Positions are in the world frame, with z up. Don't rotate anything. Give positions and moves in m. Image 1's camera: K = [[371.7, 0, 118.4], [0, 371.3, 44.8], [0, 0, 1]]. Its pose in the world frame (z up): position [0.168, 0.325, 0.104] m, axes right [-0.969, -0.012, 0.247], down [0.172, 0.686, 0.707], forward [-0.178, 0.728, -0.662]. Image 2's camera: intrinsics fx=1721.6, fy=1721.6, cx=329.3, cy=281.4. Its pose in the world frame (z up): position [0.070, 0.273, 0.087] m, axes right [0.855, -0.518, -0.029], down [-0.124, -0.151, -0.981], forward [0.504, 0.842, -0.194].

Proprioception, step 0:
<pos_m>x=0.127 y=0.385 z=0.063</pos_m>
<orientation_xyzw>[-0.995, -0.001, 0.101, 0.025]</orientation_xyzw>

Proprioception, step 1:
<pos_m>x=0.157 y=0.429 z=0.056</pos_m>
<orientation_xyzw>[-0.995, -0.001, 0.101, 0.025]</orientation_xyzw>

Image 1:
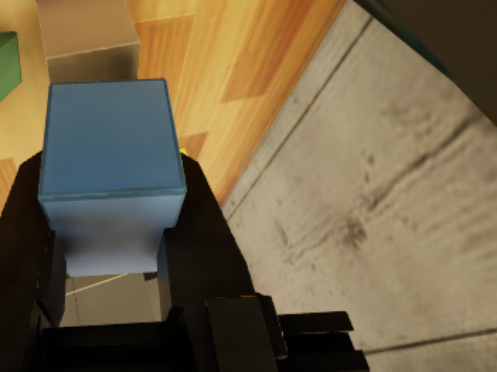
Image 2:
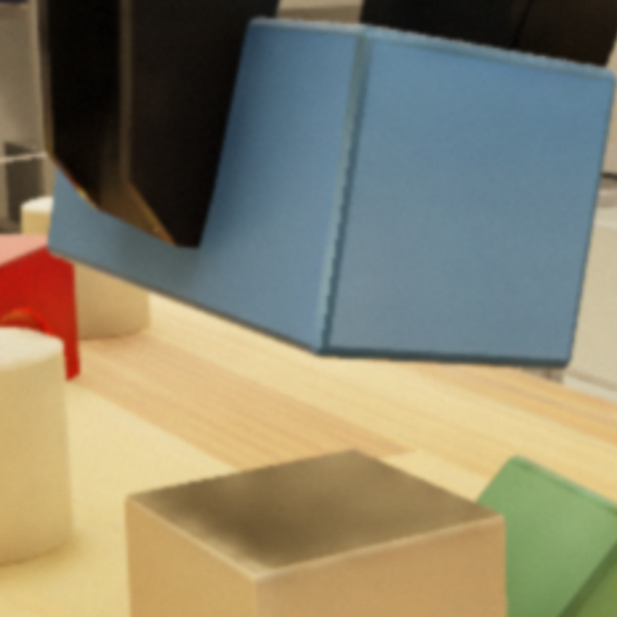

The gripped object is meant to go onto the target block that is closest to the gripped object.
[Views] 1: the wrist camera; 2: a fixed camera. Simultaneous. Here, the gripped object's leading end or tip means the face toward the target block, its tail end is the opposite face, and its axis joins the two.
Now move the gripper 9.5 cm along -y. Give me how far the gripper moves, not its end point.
x=0.000 y=-0.095 z=0.000

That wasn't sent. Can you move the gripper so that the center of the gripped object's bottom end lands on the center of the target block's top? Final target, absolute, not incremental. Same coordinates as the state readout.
x=0.157 y=0.425 z=0.036

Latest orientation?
[-0.995, -0.001, 0.101, 0.025]
